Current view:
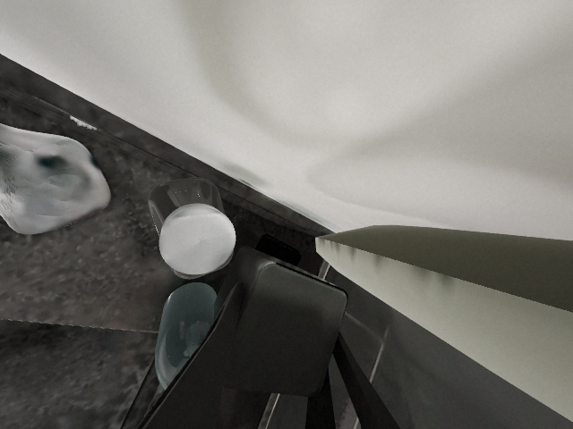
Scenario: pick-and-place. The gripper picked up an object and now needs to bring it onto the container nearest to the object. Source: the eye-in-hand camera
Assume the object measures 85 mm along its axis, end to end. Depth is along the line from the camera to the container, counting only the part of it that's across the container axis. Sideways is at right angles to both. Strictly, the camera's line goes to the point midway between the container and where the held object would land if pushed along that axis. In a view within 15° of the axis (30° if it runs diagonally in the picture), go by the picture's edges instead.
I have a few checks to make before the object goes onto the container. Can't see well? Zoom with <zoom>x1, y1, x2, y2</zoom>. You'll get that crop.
<zoom>110, 150, 350, 390</zoom>
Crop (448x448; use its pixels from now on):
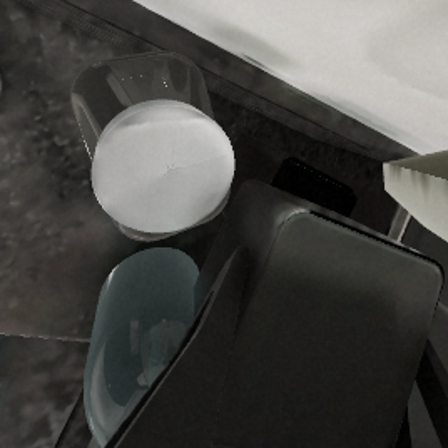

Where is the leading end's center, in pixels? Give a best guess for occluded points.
(275, 254)

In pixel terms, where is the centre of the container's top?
(308, 220)

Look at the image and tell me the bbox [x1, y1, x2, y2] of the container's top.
[247, 161, 359, 274]

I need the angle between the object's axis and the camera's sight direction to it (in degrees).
23

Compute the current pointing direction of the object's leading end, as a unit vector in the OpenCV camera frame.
[-0.40, 0.06, 0.92]

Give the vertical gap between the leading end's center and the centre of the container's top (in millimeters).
30.5

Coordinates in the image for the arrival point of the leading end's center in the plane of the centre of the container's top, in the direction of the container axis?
(258, 232)

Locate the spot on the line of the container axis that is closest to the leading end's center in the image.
(330, 238)

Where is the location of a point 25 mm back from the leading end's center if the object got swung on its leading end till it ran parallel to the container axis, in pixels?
(293, 277)

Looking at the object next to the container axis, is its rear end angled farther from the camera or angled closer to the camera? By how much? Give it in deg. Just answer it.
11° closer

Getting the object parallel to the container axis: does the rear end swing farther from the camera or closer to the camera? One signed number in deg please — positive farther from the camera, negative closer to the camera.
11

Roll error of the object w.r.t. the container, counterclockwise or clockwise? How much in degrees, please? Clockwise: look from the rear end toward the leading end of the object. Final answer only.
3° counterclockwise

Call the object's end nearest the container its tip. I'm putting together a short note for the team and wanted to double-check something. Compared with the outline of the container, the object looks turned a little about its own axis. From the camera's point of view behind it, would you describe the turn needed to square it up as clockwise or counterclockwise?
Clockwise
